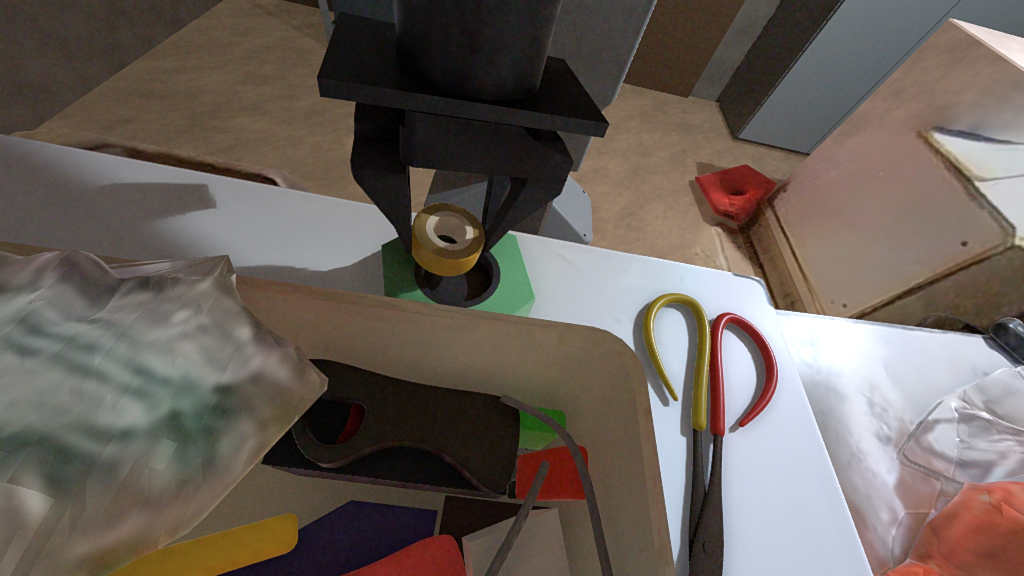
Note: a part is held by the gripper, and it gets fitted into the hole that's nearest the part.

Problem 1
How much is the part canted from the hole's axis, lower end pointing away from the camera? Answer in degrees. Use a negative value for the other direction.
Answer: +3
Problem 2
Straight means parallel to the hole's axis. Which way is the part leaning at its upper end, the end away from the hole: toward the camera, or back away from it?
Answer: Toward the camera
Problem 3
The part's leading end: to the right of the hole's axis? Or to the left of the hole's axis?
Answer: Left
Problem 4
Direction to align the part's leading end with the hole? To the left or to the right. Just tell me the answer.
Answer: Right
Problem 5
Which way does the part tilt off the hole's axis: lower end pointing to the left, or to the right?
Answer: Left
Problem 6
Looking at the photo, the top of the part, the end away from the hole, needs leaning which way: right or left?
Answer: left
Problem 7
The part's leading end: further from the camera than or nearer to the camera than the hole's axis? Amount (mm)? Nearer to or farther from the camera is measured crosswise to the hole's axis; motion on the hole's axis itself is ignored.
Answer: Further, 13 mm
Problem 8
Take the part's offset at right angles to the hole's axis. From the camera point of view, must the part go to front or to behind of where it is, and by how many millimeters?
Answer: To front, 13 mm
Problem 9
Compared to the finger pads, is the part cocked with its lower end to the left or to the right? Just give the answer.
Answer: Left
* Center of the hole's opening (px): (458, 271)
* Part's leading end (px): (444, 247)
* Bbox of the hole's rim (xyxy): [421, 243, 493, 301]
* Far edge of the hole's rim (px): (459, 243)
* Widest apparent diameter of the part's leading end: 70 px
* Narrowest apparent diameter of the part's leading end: 55 px
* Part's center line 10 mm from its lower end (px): (447, 238)
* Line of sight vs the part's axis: 36°
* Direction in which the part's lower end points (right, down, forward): [-0.33, 0.47, 0.82]
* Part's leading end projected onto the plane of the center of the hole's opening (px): (444, 253)
